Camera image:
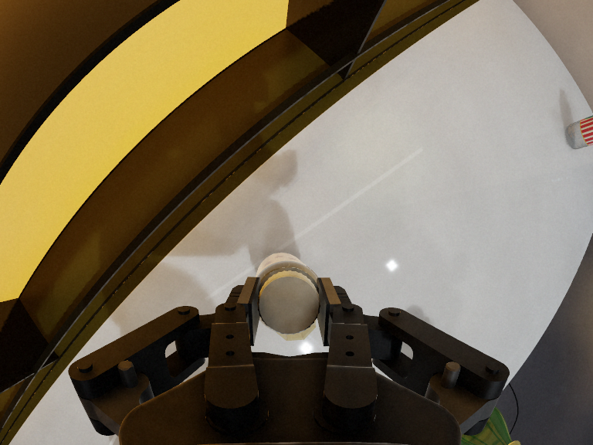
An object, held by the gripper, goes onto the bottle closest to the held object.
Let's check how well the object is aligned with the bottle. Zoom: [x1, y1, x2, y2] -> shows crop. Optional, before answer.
[250, 210, 430, 390]
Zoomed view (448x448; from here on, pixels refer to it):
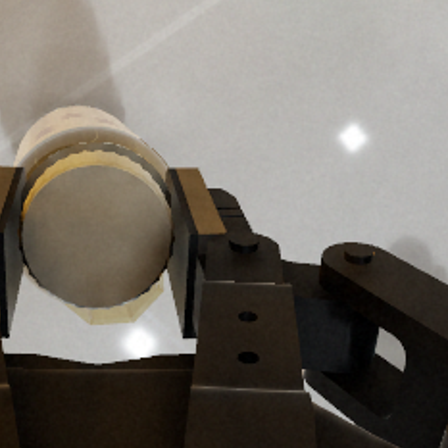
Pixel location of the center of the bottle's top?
x=109, y=274
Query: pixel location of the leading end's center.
x=95, y=219
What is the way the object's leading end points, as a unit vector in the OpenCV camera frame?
[-0.03, 0.04, 1.00]
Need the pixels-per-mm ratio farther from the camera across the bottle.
4.1
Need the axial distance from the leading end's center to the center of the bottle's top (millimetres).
9.3 mm
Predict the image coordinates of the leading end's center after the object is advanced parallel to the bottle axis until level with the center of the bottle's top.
x=93, y=210
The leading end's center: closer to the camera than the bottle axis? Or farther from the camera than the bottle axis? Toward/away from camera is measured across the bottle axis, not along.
Closer
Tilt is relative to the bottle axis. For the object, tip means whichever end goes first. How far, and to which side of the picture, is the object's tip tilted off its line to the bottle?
3° to the right
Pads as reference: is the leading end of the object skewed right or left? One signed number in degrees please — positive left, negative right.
0
